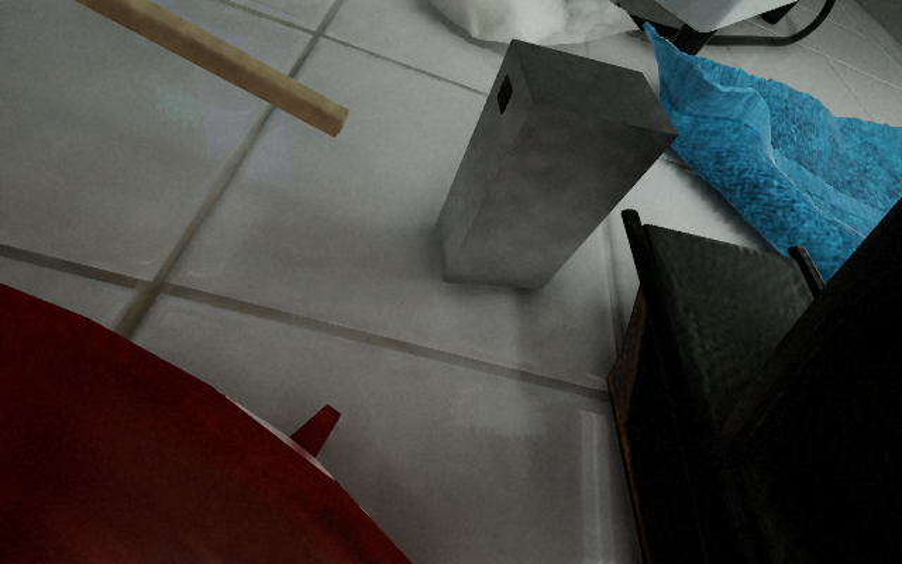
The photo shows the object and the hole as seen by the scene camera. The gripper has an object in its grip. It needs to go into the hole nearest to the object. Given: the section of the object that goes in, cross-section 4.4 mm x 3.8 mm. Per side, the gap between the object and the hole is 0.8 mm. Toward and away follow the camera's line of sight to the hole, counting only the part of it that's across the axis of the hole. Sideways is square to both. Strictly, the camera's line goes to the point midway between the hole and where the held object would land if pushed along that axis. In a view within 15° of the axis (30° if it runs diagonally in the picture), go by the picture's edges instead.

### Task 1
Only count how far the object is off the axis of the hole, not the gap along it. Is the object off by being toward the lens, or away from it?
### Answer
Toward the lens, 5.4 mm.

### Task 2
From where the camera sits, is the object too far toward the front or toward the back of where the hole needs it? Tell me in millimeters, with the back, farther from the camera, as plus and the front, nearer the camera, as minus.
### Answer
-5.4 mm

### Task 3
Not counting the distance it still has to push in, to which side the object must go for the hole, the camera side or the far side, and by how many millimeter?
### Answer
To the far side, 5.4 mm.

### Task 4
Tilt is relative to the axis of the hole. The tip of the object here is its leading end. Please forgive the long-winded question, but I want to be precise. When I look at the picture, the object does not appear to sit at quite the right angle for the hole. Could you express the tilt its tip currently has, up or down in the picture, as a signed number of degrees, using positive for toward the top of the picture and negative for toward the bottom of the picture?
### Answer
-18.5°

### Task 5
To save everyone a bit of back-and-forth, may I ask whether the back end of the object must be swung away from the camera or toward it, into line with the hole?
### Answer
Toward

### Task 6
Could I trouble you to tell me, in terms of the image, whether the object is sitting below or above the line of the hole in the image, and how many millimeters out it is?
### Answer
Below, 9.7 mm

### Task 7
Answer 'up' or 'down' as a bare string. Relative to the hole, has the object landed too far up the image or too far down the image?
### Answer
down

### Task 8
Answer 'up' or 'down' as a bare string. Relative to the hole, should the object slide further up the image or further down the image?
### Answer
up
